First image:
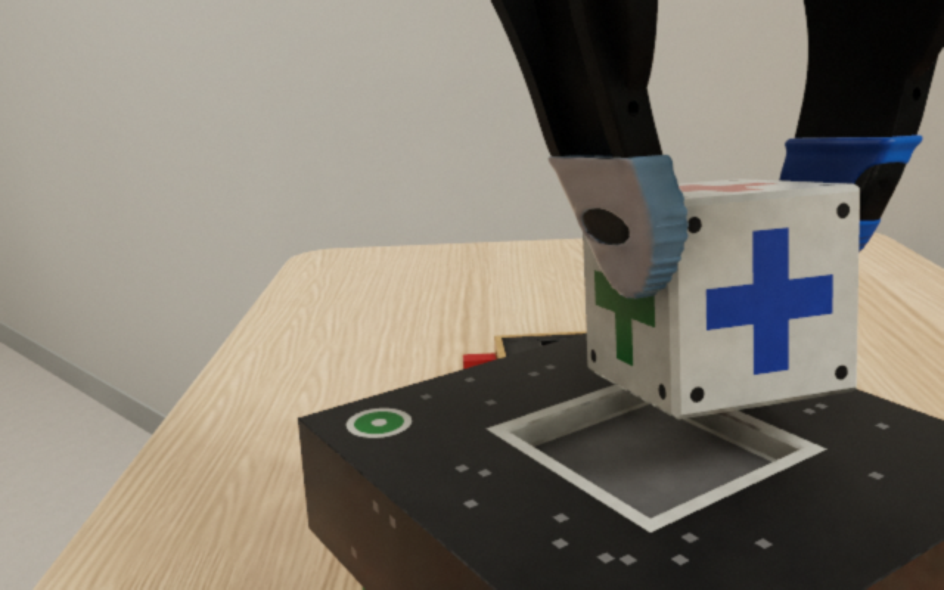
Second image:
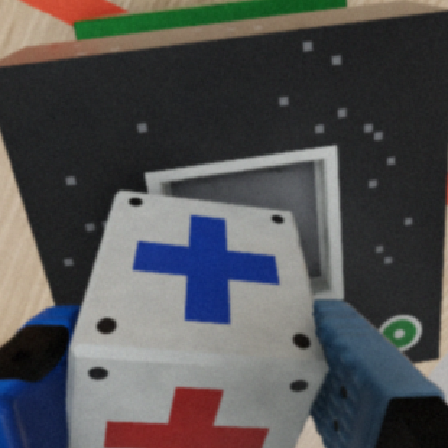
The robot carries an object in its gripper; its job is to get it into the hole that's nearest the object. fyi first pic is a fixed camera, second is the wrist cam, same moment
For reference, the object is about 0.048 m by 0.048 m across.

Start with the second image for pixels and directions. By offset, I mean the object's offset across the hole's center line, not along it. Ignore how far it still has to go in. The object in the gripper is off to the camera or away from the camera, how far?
To the camera, 2.6 mm.

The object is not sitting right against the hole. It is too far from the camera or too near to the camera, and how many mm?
Too near to the camera, by 2.6 mm.

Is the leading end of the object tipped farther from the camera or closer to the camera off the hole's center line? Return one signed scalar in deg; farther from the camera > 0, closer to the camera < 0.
-8.0

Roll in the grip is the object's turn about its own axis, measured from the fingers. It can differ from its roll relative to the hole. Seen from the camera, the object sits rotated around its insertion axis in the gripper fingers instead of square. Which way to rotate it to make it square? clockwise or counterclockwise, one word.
counterclockwise

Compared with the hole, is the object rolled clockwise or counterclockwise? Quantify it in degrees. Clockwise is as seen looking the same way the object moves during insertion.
Clockwise, 17.4°

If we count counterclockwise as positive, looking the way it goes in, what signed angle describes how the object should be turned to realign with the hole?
17.4°

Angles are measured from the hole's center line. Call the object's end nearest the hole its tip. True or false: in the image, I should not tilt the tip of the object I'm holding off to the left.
False

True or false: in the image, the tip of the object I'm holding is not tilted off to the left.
True

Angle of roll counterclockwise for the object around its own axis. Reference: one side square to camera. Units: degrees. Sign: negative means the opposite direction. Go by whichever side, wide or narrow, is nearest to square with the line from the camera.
-7.1
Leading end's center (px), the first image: x=713, y=381
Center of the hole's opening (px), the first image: x=650, y=438
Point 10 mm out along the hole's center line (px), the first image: x=651, y=401
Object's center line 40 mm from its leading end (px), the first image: x=711, y=221
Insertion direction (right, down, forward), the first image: [0.03, 0.95, 0.31]
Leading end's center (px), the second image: x=194, y=264
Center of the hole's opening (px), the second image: x=252, y=241
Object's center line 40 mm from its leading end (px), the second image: x=188, y=398
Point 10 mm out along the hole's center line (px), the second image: x=256, y=260
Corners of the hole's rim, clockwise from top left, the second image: x=160, y=183, x=324, y=159, x=331, y=291, x=186, y=316
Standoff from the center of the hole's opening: 11.5 mm
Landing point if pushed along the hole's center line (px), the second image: x=194, y=241
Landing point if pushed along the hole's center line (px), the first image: x=710, y=422
